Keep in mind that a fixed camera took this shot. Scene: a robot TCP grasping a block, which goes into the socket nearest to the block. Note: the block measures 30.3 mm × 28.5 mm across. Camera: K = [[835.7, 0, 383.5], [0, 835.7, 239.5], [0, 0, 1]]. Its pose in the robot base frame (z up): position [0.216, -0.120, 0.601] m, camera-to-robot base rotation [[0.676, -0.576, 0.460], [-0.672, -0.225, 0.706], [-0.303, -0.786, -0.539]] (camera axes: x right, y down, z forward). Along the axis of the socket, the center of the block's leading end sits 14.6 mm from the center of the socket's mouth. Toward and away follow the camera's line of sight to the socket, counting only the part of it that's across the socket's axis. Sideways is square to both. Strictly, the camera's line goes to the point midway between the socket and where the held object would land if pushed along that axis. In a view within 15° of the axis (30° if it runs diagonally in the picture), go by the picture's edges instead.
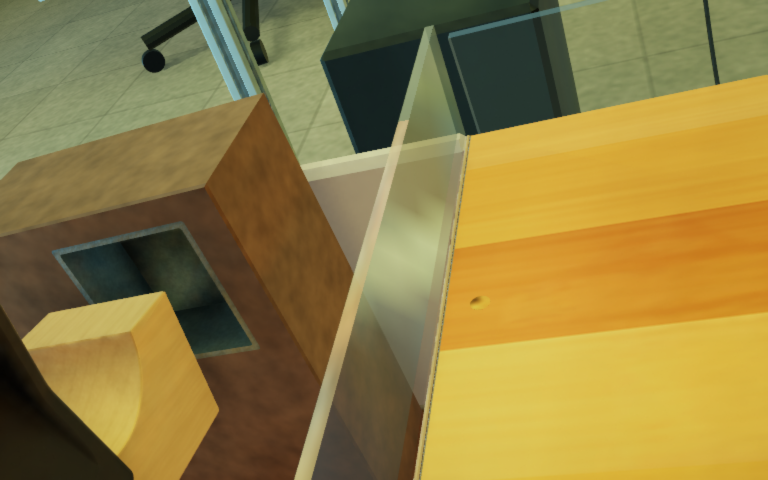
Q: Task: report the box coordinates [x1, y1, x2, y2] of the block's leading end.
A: [48, 289, 220, 426]
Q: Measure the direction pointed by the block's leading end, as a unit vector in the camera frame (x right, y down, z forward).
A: [0.19, -0.45, 0.88]
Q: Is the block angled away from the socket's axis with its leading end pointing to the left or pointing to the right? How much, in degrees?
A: 6° right
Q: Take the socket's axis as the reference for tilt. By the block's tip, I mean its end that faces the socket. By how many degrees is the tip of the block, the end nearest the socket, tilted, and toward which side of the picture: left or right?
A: 6° to the right
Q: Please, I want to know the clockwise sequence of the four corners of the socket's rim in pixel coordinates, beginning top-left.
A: (59, 255), (180, 227), (253, 345), (138, 363)
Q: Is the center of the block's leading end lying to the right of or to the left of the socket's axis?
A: right
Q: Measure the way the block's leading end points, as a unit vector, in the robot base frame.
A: [0.79, 0.59, -0.18]
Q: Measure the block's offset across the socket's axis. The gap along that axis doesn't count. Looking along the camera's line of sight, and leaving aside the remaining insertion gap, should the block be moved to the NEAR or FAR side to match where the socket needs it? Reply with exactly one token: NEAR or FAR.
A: NEAR
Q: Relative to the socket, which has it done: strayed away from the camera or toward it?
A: away
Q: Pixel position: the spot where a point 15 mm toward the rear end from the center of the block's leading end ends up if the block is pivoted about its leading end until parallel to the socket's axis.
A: (104, 415)
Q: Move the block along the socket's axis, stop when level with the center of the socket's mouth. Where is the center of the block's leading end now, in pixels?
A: (162, 315)
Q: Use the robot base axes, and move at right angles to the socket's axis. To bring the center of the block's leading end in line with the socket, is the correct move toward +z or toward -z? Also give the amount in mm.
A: 4.2 mm +z
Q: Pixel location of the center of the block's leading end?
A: (135, 361)
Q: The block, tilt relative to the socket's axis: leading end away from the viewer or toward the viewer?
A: away
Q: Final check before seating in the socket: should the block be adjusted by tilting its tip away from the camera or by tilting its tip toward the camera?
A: It should be adjusted by tilting its tip 9° toward the camera.
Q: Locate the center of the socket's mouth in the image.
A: (157, 300)
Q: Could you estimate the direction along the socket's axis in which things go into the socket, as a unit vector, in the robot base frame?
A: [0.83, 0.56, 0.00]
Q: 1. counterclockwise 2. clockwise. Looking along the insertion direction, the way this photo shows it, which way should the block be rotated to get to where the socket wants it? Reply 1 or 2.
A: 1
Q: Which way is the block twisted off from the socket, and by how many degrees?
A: Clockwise, 2°
